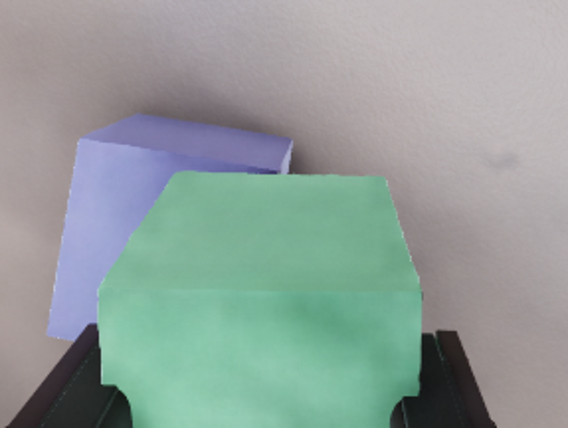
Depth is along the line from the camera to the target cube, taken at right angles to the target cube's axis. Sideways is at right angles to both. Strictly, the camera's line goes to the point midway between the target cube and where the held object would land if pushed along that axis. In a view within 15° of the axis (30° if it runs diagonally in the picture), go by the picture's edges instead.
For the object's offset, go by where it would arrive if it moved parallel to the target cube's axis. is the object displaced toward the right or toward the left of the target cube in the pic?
toward the right

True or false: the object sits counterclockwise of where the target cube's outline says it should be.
True.

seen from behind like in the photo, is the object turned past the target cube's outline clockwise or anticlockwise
anticlockwise

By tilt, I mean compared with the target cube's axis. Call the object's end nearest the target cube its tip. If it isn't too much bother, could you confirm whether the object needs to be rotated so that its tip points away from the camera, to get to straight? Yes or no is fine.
Yes

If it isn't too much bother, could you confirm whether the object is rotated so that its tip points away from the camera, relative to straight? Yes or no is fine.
No

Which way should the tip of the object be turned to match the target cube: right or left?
Right

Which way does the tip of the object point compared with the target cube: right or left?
Left
